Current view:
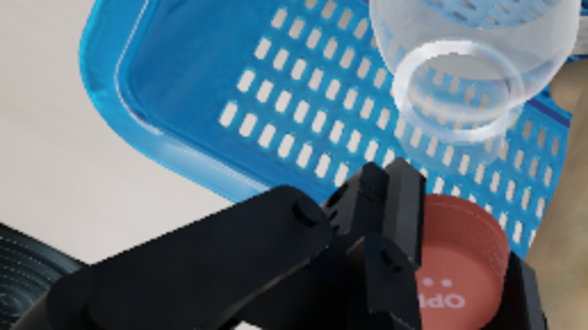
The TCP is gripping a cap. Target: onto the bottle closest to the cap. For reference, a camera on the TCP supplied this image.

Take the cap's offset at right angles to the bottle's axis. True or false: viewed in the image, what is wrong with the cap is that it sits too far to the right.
True

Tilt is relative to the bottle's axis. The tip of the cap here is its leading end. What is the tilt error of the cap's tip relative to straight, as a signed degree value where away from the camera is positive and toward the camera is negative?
+5°

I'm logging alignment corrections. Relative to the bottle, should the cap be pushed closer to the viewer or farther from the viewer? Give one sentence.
It should be pushed closer to the viewer.

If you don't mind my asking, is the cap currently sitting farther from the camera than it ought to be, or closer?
farther

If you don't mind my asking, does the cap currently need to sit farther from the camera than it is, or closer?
closer
